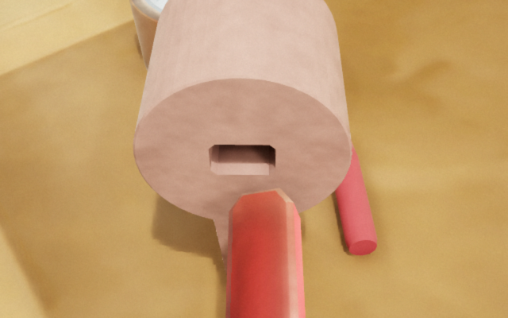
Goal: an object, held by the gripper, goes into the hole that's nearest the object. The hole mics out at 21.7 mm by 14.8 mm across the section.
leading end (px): x=264, y=198
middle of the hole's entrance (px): x=242, y=160
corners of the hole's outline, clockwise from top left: x=208, y=144, x=276, y=145, x=275, y=175, x=210, y=174
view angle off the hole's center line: 48°
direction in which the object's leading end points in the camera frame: [0.01, -0.81, 0.59]
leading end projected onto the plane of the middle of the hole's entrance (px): x=265, y=170
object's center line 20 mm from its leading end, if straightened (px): x=264, y=251
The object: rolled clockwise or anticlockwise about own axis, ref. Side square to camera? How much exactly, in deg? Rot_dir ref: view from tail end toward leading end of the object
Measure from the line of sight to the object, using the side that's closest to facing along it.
15° anticlockwise
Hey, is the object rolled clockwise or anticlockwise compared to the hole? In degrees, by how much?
15° anticlockwise
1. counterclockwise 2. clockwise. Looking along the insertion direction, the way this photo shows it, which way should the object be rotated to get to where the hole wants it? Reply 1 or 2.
2
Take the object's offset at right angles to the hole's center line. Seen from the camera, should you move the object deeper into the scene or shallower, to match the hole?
Shallower
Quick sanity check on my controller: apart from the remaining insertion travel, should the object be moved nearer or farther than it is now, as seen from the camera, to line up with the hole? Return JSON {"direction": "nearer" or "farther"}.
{"direction": "nearer"}
